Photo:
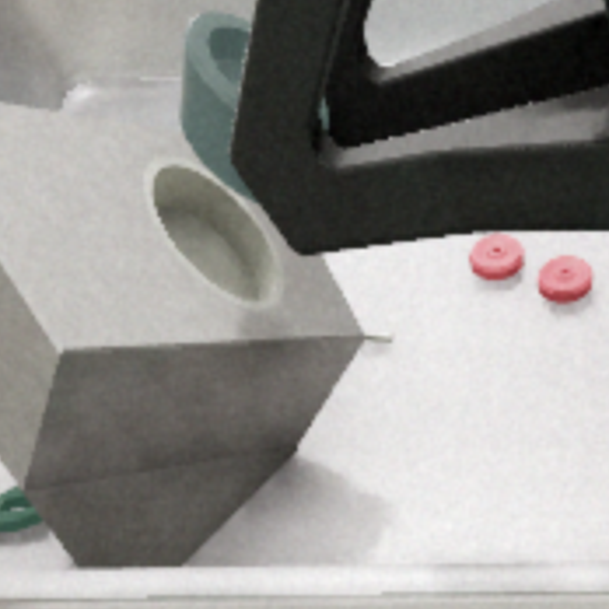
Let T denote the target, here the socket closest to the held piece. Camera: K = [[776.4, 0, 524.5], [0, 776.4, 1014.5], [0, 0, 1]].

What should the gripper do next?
Swing the held piece's tail end 15° right, pivoting on its leading end. Then slide it straight in.

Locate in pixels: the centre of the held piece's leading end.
(249, 157)

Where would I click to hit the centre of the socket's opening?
(218, 235)

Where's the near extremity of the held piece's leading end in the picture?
(233, 195)

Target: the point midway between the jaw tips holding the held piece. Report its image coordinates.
(284, 171)

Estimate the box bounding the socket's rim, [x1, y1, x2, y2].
[152, 165, 277, 301]

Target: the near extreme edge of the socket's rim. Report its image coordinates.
(201, 274)

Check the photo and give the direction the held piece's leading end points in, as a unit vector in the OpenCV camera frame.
[-0.45, 0.24, 0.86]

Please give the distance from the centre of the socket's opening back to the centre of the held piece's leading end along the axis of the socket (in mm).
14.2

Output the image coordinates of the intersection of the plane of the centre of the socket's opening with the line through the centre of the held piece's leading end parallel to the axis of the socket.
(217, 234)

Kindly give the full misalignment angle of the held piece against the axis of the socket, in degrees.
15
